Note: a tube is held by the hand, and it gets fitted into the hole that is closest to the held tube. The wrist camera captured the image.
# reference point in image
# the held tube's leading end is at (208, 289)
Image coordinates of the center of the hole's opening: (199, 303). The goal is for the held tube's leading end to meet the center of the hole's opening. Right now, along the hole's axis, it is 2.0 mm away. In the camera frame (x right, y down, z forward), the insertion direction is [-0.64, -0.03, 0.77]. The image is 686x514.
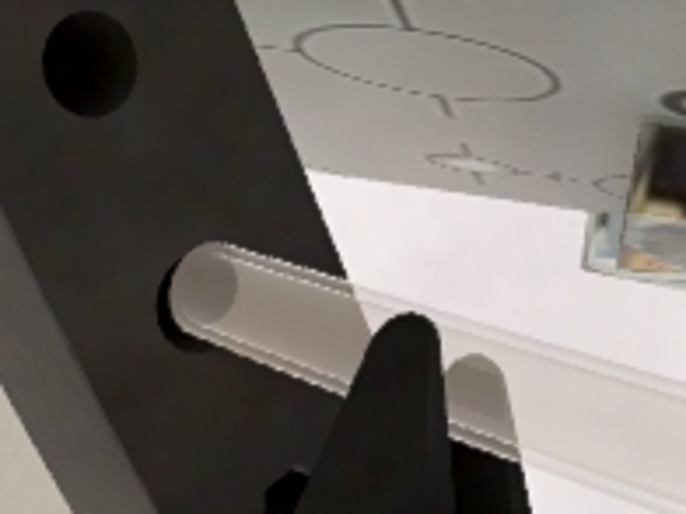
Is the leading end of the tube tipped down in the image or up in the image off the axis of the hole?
up

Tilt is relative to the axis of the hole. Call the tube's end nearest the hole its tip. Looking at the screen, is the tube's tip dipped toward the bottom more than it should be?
No

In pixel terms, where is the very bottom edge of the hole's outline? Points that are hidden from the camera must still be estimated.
(191, 354)

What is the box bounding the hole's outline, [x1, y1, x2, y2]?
[155, 253, 241, 354]

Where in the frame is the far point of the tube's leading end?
(244, 294)

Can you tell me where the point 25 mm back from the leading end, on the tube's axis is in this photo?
(335, 334)

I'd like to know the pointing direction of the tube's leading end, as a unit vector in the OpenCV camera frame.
[-0.68, -0.16, 0.72]

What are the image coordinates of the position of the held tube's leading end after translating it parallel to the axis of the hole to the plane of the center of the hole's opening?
(200, 288)

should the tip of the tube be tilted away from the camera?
yes
